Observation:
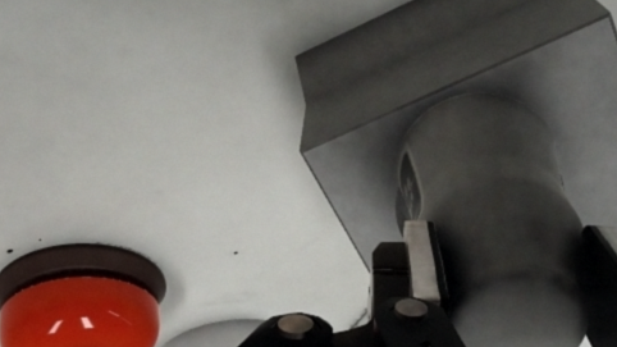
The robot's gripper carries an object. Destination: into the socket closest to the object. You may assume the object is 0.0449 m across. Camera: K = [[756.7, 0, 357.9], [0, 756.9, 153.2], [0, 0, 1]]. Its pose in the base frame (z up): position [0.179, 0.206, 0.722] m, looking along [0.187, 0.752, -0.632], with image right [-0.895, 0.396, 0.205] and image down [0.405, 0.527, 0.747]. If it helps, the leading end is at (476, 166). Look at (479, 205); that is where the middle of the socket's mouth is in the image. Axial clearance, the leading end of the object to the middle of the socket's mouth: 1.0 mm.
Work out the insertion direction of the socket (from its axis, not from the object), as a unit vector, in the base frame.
[0.00, 0.45, -0.90]

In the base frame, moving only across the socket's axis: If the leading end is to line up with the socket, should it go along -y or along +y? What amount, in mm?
12 mm +y

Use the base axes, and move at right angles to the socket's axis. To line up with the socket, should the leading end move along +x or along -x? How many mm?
4 mm +x

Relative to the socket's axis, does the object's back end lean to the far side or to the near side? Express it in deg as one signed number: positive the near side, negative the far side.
-1

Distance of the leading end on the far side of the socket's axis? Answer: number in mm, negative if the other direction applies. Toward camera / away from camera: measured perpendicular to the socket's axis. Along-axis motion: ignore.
-13

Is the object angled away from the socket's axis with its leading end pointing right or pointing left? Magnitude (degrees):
2° right

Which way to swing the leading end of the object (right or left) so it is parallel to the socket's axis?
Left
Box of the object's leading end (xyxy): [396, 92, 557, 233]
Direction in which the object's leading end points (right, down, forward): [0.02, -0.45, 0.89]
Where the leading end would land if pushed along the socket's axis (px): (475, 164)
